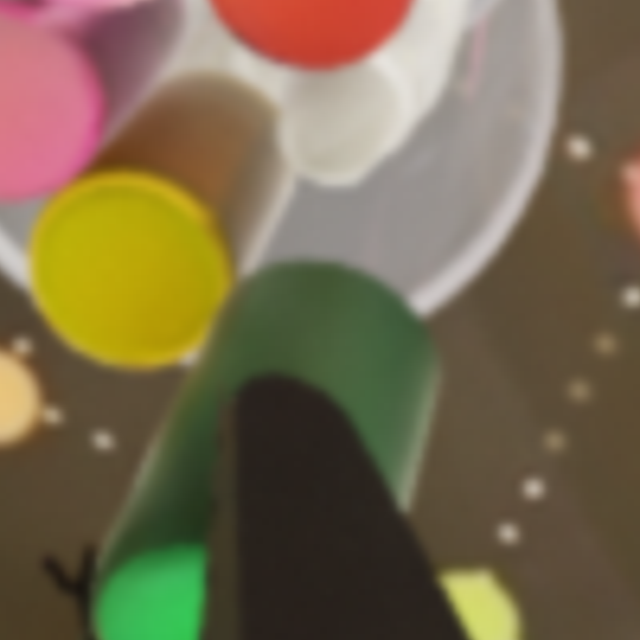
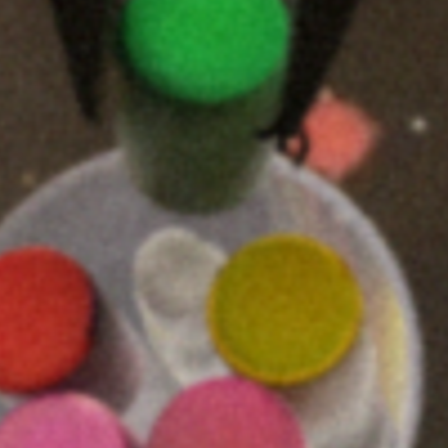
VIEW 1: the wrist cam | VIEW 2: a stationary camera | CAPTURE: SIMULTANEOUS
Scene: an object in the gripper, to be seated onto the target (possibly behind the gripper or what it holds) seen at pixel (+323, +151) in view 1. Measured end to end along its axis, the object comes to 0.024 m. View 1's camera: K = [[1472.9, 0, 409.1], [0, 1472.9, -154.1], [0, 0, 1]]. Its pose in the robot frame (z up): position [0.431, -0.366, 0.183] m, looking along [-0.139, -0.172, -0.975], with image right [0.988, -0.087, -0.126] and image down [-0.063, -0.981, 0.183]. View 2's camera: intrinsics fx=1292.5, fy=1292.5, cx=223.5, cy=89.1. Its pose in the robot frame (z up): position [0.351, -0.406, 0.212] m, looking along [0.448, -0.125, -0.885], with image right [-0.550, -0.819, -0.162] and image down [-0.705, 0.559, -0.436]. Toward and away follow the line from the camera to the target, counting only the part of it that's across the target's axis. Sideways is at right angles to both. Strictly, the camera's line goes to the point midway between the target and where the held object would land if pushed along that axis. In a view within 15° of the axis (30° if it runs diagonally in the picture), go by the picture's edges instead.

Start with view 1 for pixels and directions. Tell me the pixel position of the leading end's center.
[324, 355]
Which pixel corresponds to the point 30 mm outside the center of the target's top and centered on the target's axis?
[230, 345]
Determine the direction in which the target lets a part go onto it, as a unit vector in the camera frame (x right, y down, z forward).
[0.13, -0.18, 0.98]
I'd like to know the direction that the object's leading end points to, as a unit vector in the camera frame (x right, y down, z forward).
[0.19, -0.37, 0.91]
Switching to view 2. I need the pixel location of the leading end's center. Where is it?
[196, 143]
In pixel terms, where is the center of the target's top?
[165, 254]
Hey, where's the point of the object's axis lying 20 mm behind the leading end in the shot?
[203, 48]
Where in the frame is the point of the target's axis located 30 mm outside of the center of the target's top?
[100, 150]
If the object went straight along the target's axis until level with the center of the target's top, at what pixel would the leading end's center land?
[220, 196]
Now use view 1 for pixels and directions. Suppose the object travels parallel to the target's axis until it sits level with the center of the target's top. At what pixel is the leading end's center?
[358, 257]
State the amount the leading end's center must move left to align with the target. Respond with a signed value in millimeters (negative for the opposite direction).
6
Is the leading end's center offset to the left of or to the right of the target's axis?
right
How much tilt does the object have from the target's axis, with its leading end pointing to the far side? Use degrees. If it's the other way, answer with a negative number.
-12
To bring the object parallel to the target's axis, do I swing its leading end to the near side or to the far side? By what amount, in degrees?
far side, 12°
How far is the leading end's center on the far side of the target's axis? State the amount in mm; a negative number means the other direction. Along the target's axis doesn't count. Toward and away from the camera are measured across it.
7
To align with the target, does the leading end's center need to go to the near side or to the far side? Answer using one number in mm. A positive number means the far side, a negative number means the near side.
-7
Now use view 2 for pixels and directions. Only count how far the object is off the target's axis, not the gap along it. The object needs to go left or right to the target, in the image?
Left
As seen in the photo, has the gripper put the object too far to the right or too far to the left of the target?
It has put it too far to the right.
